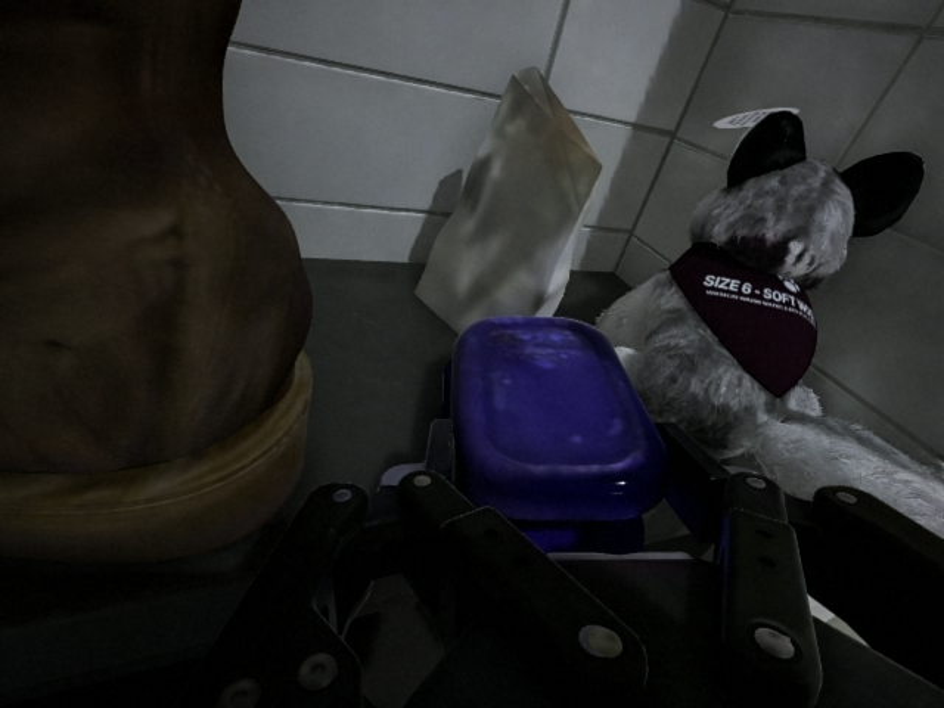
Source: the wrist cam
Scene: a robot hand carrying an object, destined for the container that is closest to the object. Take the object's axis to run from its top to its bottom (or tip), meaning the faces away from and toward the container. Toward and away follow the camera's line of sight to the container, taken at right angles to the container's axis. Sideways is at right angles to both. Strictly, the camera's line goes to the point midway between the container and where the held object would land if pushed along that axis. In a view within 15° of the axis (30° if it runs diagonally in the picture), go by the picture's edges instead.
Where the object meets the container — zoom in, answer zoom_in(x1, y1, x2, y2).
zoom_in(280, 150, 770, 640)
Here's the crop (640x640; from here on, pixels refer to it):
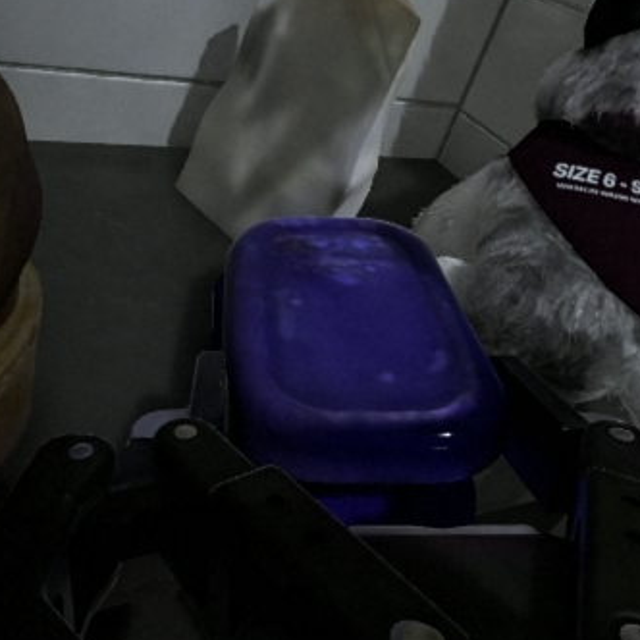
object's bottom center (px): (343, 328)
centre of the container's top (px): (329, 373)
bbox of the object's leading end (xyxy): [220, 235, 506, 483]
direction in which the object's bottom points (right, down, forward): [-0.02, 0.84, 0.54]
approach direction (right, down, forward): [-0.21, 0.79, 0.58]
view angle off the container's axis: 48°
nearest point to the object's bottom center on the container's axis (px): (343, 338)
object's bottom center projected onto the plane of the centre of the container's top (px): (329, 362)
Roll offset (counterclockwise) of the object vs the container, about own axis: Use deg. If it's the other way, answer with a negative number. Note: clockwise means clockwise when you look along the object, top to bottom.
-1
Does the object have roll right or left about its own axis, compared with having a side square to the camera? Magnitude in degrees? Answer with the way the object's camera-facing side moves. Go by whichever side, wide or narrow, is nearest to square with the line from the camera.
13° right
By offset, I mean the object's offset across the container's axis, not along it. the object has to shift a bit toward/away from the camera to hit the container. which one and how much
toward, 4.6 mm
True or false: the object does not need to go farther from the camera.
True
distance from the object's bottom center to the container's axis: 4.8 mm
